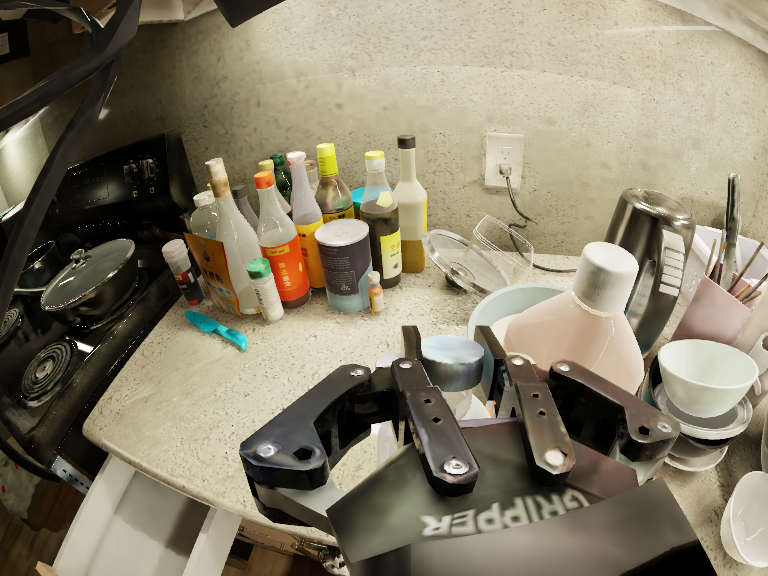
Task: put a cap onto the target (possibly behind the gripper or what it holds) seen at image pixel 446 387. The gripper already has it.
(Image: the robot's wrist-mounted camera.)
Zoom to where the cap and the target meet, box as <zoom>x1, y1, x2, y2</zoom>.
<zoom>380, 300, 510, 430</zoom>
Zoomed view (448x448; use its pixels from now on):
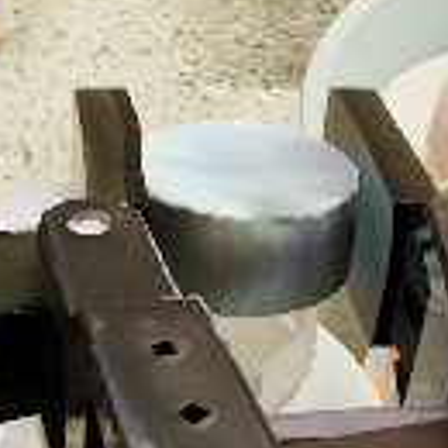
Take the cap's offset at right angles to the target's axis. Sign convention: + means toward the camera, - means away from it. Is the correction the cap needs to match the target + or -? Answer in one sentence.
The correction is +.
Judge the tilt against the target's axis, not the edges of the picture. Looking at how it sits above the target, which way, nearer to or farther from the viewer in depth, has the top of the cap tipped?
Away from the viewer
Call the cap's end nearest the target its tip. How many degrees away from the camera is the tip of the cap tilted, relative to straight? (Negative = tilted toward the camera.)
-23°
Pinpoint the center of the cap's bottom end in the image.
(232, 258)
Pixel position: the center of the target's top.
(227, 300)
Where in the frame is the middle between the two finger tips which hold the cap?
(217, 150)
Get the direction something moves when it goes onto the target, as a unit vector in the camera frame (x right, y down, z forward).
[0.07, 0.80, 0.60]
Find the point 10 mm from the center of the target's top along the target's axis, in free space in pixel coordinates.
(232, 256)
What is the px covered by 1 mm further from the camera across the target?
5.7
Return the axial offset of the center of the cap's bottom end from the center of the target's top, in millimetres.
7
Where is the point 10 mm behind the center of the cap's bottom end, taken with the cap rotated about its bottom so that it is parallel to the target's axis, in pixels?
(237, 211)
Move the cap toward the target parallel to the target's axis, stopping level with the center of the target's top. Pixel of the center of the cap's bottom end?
(228, 287)
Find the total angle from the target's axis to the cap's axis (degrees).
23
